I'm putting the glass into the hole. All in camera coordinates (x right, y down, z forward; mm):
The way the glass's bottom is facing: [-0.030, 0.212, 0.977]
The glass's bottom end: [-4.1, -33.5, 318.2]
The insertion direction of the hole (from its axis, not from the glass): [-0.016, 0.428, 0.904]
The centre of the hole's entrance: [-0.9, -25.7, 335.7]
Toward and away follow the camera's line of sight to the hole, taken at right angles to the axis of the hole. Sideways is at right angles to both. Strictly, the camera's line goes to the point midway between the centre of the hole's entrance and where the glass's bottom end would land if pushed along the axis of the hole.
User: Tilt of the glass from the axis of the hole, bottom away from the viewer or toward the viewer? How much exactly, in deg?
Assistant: away, 13°

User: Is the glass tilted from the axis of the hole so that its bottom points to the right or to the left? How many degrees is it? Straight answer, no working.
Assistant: left, 1°

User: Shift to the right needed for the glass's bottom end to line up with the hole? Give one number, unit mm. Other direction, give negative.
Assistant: 3

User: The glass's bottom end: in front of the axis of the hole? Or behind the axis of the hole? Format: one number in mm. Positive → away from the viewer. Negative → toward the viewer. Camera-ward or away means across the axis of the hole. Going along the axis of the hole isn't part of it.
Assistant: 0
